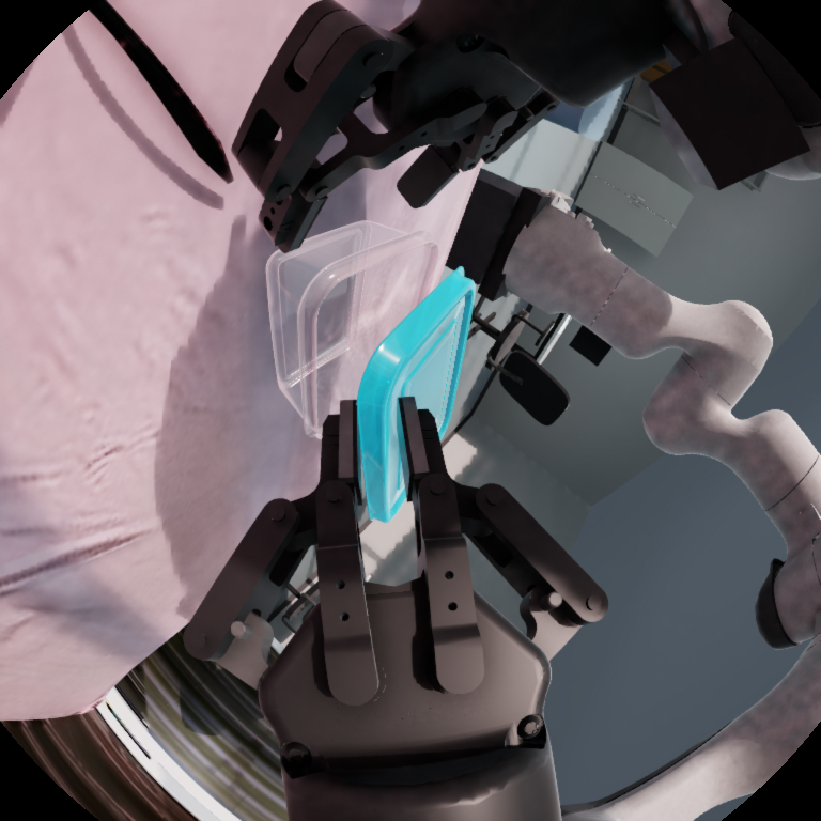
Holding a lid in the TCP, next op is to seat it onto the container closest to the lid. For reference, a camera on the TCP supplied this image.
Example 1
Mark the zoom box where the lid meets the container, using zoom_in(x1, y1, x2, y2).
zoom_in(130, 100, 610, 580)
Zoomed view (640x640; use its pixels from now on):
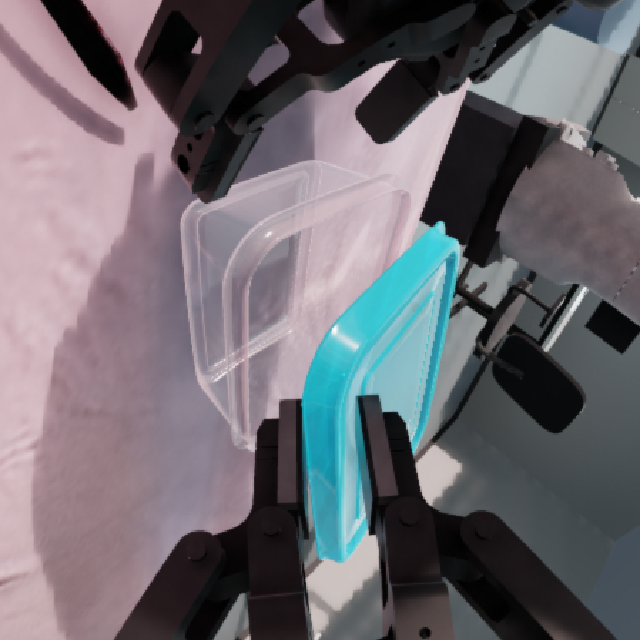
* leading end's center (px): (377, 408)
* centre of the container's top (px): (325, 330)
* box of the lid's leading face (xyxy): [296, 211, 446, 572]
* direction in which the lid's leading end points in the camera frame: [-0.88, -0.38, 0.27]
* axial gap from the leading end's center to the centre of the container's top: 43.1 mm
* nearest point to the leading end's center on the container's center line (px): (396, 383)
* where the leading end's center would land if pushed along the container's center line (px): (307, 353)
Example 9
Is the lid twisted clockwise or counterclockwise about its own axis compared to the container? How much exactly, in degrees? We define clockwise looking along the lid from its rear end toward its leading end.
counterclockwise, 1 degree
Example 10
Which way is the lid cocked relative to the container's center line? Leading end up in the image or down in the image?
down
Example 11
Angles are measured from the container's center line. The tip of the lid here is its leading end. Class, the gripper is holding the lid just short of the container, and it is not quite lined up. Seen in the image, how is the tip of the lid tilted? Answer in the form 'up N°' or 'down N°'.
down 14°
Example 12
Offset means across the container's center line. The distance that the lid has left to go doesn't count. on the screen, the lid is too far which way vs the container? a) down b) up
a
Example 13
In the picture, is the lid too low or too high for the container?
It's too low in the picture.
